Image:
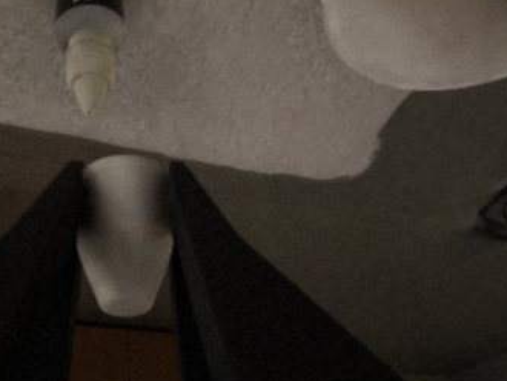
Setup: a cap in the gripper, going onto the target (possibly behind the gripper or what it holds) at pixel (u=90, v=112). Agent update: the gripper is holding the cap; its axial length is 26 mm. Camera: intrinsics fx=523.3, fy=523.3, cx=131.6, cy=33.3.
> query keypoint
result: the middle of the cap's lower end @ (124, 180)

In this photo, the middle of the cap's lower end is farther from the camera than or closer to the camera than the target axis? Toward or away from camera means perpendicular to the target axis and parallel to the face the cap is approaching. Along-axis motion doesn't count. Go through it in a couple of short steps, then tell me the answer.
Leading end at (124, 180), target at (90, 112)
Gap along the axis ≈ 26.2 mm
Pushed straight on, it lands at (121, 88)
Its miss has a component of 23.9 px closer to the camera
Scale that way ≈ 2.58 px/mm
Offset = 23.9 / 2.58 = 9.3 mm
Answer: closer
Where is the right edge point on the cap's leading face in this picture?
(169, 180)
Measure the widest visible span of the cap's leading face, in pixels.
91
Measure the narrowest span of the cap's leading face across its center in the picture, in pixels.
50
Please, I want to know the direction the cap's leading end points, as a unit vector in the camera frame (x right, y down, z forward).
[-0.03, -0.67, 0.74]
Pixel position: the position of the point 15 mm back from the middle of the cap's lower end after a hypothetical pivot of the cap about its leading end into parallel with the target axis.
(125, 249)
